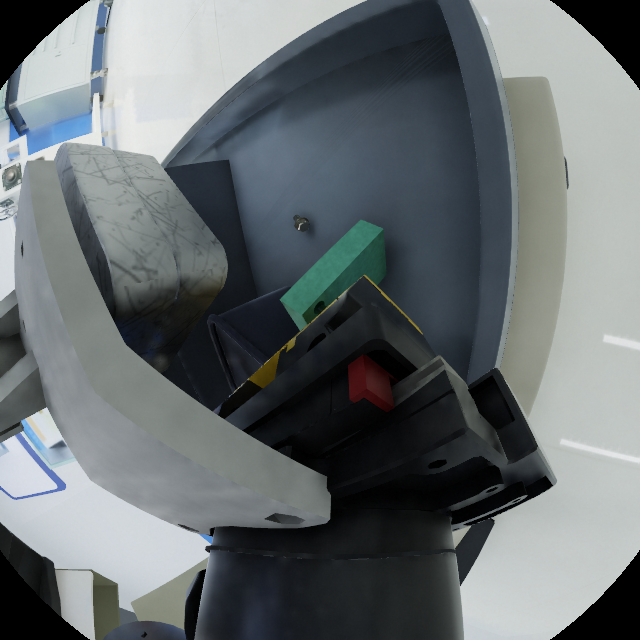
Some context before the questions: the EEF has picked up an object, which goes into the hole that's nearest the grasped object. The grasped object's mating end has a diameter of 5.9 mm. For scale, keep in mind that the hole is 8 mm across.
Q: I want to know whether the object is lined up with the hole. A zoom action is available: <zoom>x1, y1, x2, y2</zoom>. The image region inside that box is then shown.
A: <zoom>260, 260, 360, 360</zoom>
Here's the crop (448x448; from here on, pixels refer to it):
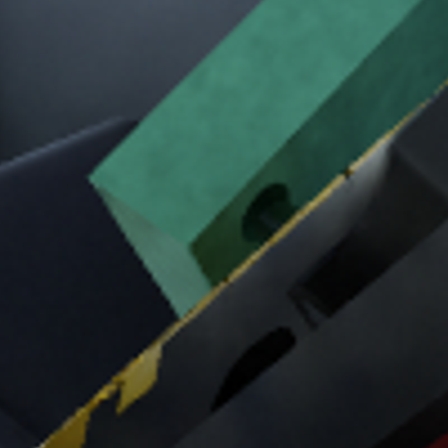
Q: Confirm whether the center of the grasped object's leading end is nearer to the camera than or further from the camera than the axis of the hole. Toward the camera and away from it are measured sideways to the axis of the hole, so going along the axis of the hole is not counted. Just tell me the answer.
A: further
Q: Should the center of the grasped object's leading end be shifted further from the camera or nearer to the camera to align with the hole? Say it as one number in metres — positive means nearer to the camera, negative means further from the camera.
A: 0.0018
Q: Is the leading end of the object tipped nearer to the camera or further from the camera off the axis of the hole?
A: further
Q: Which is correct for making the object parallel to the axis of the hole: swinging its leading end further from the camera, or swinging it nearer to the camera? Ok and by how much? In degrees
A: 10.1 degrees nearer
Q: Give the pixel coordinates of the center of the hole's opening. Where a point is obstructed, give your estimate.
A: x=265, y=213
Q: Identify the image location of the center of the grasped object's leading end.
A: x=275, y=223
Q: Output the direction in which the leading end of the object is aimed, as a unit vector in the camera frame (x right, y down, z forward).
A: [-0.63, -0.46, 0.63]
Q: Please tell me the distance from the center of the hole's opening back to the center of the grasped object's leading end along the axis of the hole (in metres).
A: 0.0007
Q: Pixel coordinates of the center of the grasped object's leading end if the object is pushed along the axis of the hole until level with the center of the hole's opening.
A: x=270, y=220
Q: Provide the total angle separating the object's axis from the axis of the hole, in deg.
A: 10.1
